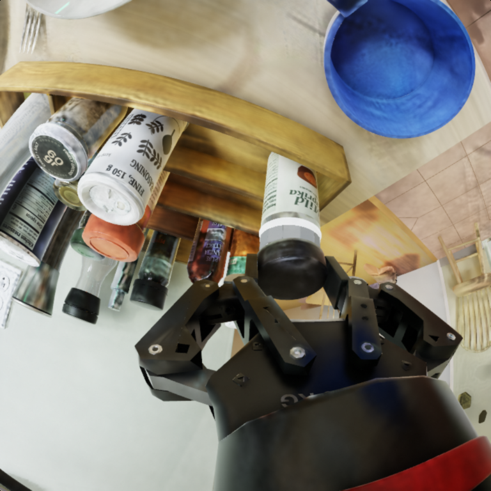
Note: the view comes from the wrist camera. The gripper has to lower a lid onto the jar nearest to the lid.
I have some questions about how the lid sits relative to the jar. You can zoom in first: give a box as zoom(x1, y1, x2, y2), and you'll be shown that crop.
zoom(230, 200, 340, 310)
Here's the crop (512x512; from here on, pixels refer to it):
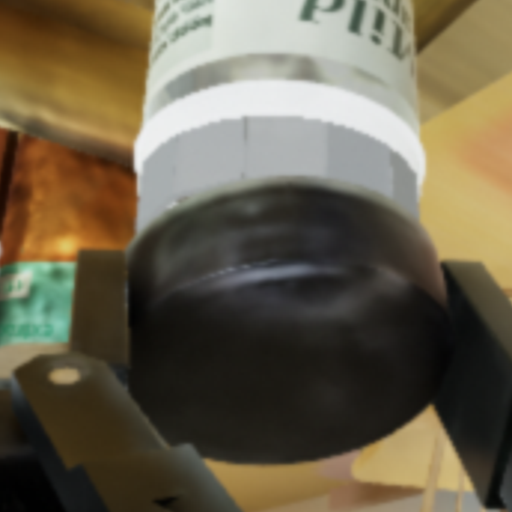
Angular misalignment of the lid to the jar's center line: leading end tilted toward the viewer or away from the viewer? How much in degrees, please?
away, 14°
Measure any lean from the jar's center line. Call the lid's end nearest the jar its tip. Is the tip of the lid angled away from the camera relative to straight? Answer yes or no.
yes
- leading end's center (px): (276, 294)
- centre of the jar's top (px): (276, 252)
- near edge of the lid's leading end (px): (275, 173)
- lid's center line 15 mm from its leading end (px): (285, 372)
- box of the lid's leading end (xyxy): [111, 174, 438, 389]
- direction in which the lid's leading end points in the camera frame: [0.04, -0.71, 0.70]
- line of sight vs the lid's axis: 50°
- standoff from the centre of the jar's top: 0.75 cm
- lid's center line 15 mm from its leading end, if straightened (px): (272, 384)
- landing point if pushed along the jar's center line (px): (278, 251)
